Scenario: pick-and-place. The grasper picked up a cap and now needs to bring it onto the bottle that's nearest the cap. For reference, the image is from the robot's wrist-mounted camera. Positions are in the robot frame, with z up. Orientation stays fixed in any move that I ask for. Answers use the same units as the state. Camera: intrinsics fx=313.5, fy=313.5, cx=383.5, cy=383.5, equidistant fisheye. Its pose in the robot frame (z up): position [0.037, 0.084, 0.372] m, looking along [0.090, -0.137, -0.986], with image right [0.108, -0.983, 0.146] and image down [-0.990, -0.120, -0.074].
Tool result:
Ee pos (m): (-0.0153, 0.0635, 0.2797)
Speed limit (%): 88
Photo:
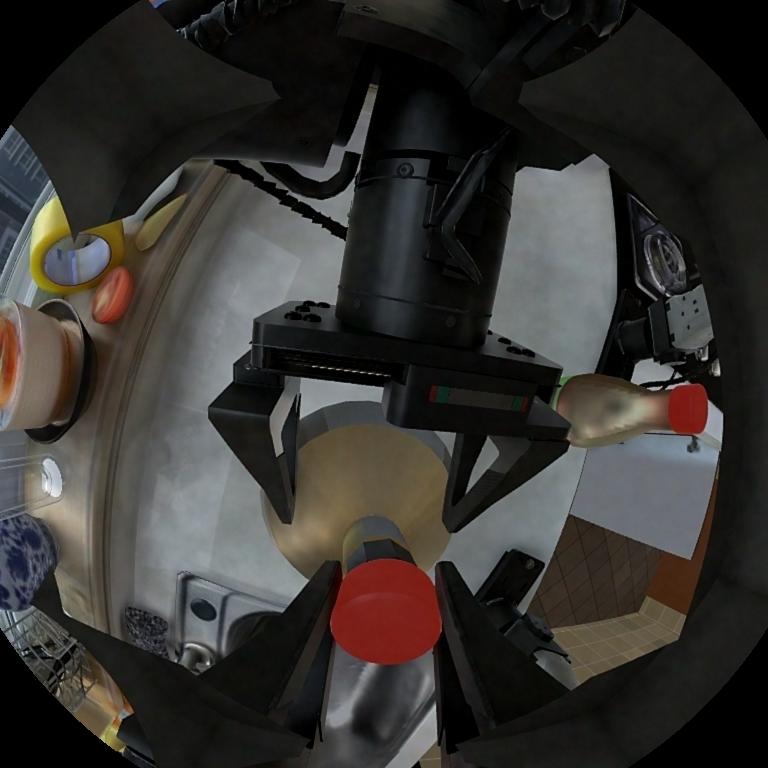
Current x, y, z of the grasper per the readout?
(-0.0153, 0.0635, 0.2797)
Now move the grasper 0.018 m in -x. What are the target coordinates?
(-0.0333, 0.0635, 0.2797)
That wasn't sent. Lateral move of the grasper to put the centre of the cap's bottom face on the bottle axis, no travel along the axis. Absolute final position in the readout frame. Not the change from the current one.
(-0.0153, 0.0634, 0.2797)
